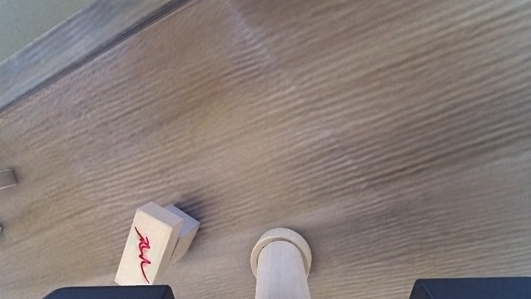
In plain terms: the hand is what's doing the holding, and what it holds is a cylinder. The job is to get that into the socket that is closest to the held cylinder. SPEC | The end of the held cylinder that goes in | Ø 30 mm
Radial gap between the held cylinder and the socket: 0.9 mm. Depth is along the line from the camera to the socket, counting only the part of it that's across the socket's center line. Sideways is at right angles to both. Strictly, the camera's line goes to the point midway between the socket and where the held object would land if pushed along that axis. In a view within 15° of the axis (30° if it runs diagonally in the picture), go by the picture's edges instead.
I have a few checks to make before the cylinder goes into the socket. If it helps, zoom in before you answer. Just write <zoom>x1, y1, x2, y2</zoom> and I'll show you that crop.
<zoom>220, 199, 320, 299</zoom>
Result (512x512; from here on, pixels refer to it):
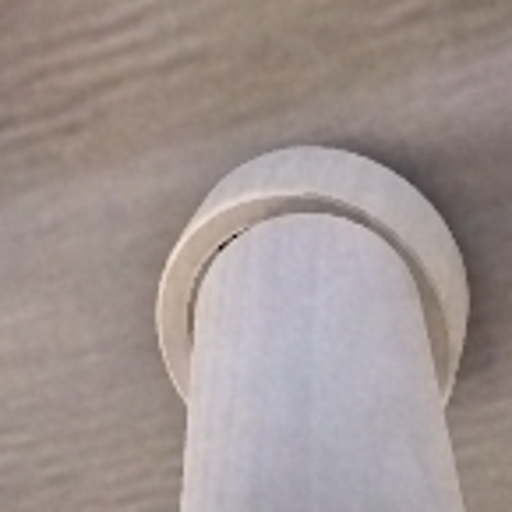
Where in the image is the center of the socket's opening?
[300, 337]
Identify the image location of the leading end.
[308, 319]
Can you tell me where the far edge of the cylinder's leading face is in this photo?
[269, 418]
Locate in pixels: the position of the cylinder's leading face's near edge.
[347, 219]
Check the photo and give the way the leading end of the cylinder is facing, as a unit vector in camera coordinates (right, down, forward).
[0.02, -0.16, 0.99]
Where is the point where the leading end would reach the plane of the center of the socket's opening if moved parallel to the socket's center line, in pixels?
[316, 299]
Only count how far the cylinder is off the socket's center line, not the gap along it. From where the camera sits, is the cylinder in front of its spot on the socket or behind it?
in front
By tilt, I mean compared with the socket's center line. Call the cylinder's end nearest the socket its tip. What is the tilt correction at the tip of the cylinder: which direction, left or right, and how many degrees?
Right, 14°
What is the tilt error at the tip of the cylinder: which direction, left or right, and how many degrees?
Left, 14°
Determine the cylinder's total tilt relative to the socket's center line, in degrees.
14
